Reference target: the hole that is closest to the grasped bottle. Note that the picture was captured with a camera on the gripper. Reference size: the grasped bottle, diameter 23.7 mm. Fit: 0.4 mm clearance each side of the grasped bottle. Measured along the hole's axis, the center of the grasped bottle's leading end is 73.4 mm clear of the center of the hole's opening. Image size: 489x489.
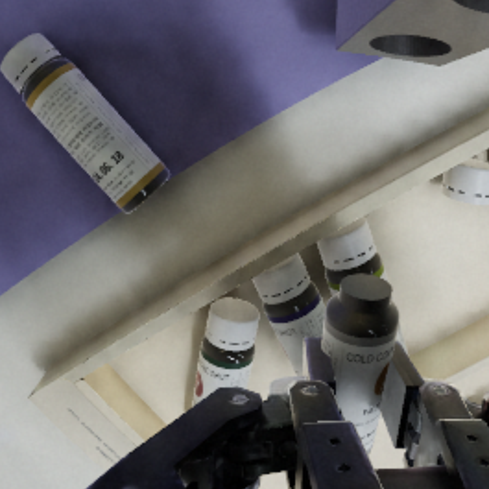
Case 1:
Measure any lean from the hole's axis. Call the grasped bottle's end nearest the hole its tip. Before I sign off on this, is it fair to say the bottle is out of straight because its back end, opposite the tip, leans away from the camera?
Yes

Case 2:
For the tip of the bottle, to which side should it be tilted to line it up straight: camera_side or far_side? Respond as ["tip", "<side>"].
["tip", "far_side"]

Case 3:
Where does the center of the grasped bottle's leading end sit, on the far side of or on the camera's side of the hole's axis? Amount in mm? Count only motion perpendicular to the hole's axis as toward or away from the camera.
2.0 mm to the camera's side

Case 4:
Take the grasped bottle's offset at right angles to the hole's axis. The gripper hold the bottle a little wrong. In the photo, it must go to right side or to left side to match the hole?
Right side

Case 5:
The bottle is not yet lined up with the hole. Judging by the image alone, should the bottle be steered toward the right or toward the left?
Toward the right

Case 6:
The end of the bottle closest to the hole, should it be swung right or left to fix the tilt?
It should be swung left.

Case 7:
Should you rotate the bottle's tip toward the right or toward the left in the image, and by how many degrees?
Toward the left, 3°

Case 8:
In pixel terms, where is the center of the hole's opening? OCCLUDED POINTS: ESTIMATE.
(410, 46)

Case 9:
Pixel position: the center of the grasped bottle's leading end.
(366, 286)

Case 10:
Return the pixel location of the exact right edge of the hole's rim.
(451, 50)

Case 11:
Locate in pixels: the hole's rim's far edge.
(409, 56)

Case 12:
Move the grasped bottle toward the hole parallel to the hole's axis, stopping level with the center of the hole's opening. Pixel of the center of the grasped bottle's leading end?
(382, 42)

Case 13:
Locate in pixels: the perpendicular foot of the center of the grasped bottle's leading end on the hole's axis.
(394, 287)
